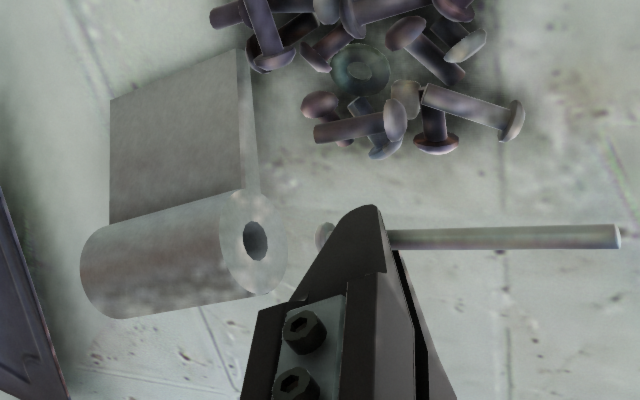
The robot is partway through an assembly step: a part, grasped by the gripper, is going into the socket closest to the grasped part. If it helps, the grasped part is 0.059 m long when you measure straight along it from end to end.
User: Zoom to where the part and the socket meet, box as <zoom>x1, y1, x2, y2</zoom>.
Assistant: <zoom>220, 60, 560, 400</zoom>
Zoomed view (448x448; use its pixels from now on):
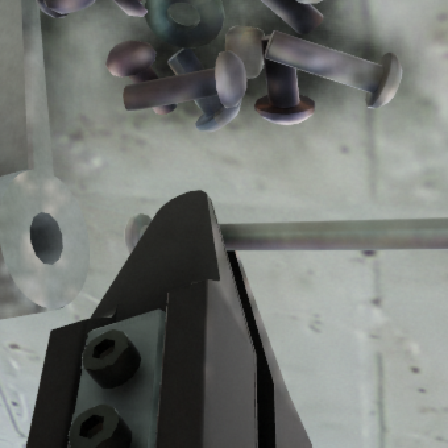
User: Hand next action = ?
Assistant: Tilt the part's tail end 8 degrees toward the top of the picture and 10 degrees to the far side, pivoting on its leading end. Move the part 3 mm toward the top of the picture and 3 mm to the near side. Then push it straight in.
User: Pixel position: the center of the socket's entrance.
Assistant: [46, 238]
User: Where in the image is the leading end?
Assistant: [131, 236]
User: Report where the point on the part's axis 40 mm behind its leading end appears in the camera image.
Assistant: [369, 231]
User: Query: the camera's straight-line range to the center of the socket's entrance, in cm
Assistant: 15.4 cm
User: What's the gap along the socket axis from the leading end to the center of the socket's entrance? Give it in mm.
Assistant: 14 mm
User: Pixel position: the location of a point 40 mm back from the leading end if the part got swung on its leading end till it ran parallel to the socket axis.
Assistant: [385, 182]
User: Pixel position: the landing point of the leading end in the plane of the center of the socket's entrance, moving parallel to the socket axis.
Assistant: [60, 251]
